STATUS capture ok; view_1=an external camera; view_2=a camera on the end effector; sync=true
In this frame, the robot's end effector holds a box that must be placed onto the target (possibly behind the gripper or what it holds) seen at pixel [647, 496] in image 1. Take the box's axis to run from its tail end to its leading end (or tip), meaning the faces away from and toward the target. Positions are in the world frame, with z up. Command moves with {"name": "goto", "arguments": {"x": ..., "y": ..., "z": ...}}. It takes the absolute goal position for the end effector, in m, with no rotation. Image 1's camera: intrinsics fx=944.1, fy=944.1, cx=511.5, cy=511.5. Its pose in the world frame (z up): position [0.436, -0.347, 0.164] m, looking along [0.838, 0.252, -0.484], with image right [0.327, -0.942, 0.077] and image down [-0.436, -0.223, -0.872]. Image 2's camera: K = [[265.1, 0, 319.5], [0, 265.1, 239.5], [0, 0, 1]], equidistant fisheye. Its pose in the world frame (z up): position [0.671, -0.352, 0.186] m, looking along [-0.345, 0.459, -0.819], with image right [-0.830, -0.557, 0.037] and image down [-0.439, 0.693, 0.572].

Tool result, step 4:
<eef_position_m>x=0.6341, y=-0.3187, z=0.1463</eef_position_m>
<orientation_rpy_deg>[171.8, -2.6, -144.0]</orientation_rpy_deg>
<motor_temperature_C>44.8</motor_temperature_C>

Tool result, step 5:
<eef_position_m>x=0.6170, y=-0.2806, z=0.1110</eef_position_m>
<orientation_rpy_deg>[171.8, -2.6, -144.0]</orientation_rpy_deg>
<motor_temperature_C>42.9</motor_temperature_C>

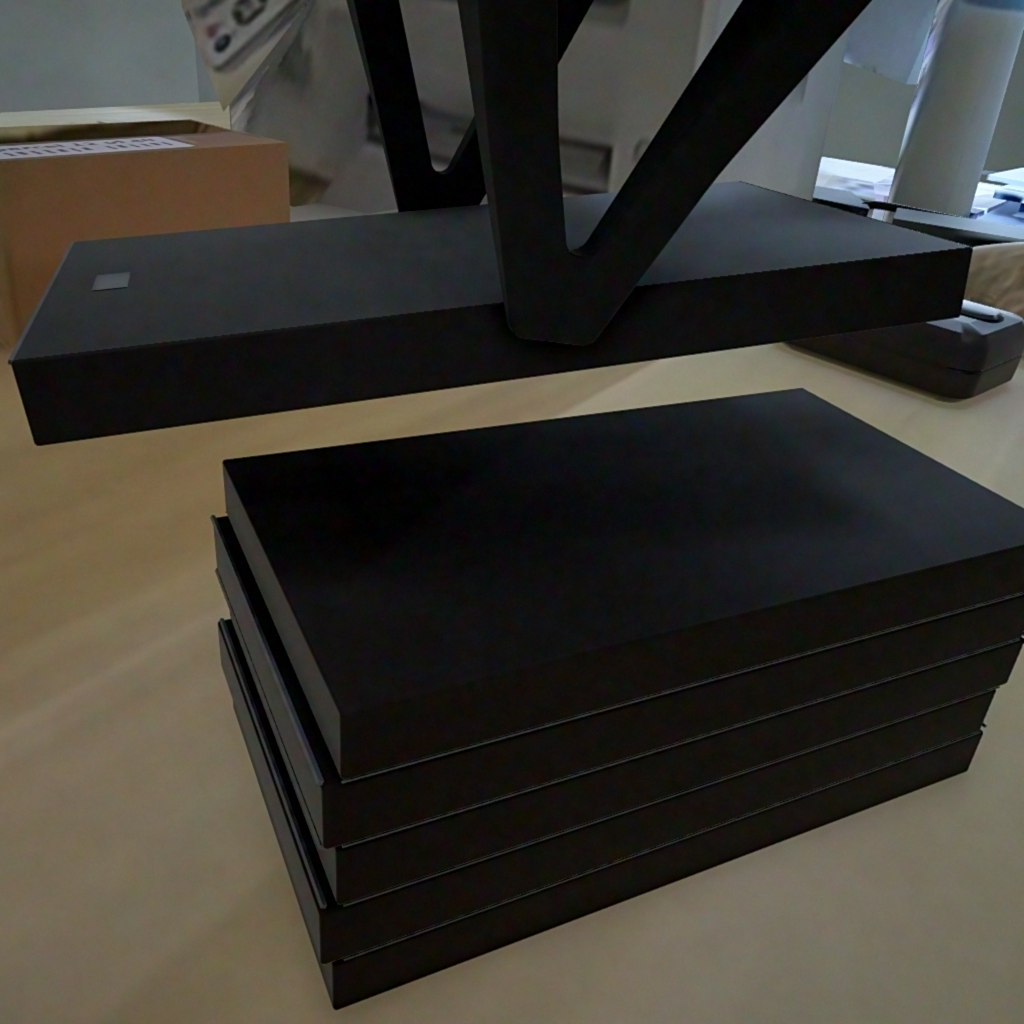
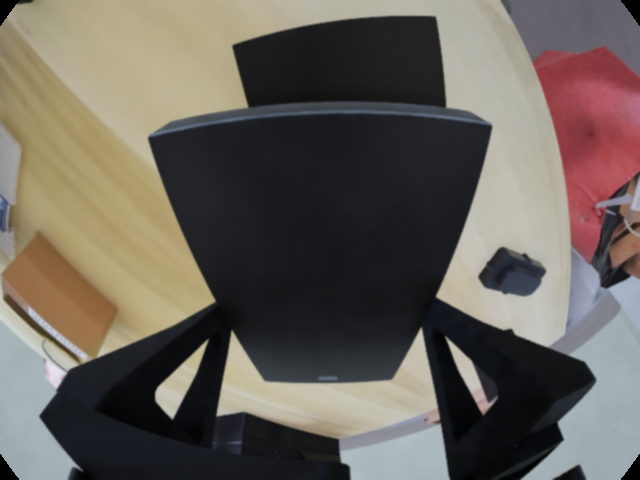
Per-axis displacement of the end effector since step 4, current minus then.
x=-0.0171, y=0.0381, z=-0.0353
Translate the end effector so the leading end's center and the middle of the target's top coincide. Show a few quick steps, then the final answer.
Now at x=0.6170, y=-0.2806, z=0.1110
Move by x=0.0009, y=-0.0397, z=-0.0350
x: 0.6170 + 0.0009 = 0.6179
y: -0.2806 - 0.0397 = -0.3203
z: 0.1110 - 0.0350 = 0.0760
Answer: {"name": "goto", "arguments": {"x": 0.6179, "y": -0.3203, "z": 0.0760}}
